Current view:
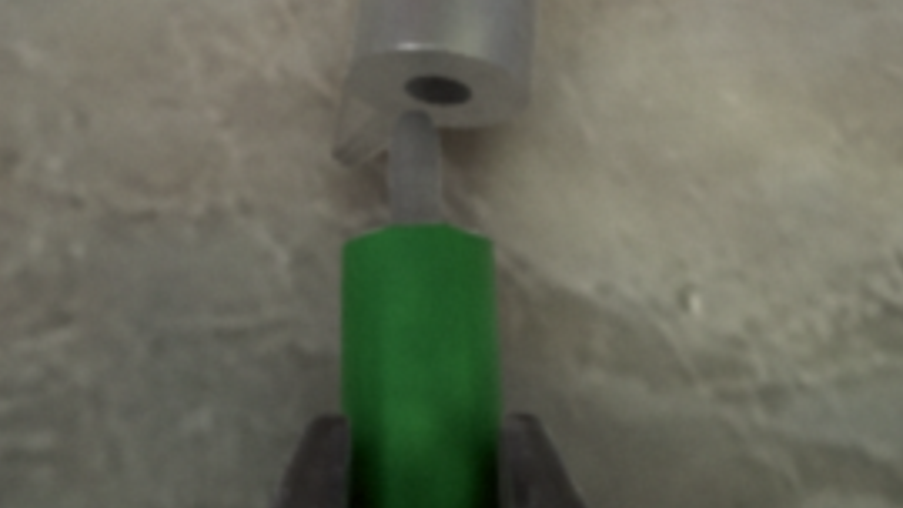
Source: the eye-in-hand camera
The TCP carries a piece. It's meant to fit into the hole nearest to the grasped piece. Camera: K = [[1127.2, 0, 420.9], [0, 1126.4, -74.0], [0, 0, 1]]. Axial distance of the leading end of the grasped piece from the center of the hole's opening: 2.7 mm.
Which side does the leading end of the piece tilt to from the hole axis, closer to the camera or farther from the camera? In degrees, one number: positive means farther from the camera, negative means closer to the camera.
1
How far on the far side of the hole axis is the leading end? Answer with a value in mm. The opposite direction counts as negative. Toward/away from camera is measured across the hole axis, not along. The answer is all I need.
0.5
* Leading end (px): [413, 114]
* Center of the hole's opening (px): [438, 91]
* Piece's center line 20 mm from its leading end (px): [418, 318]
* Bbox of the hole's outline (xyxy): [403, 76, 472, 105]
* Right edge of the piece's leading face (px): [434, 114]
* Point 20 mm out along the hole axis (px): [414, 289]
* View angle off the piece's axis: 67°
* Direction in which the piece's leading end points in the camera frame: [-0.03, -0.85, 0.53]
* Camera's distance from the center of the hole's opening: 11.6 cm
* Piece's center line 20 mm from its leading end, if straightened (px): [387, 317]
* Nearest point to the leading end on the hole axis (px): [435, 115]
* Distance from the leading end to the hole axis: 2.2 mm
